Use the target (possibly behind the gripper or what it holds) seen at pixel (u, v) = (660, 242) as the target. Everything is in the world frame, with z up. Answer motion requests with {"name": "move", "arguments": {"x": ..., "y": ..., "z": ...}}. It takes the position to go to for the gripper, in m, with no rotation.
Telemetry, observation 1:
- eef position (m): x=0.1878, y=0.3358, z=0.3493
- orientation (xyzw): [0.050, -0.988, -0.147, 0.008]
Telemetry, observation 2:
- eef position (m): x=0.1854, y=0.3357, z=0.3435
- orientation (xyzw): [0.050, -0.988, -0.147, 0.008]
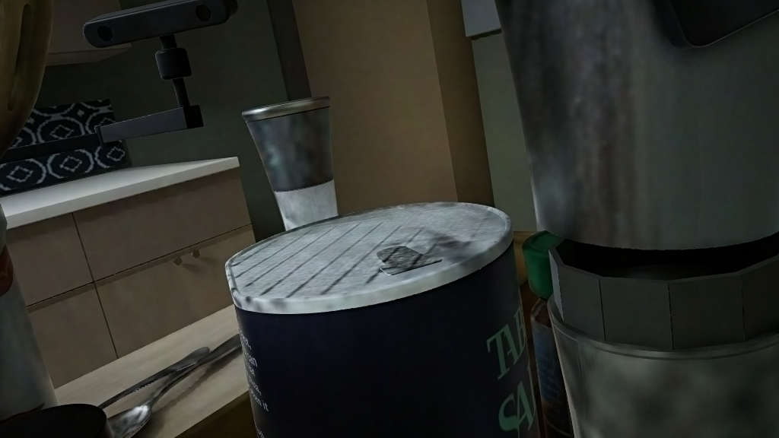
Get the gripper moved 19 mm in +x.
{"name": "move", "arguments": {"x": 0.2044, "y": 0.3357, "z": 0.3435}}
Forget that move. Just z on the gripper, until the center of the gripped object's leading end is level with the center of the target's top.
{"name": "move", "arguments": {"x": 0.1854, "y": 0.3357, "z": 0.3401}}
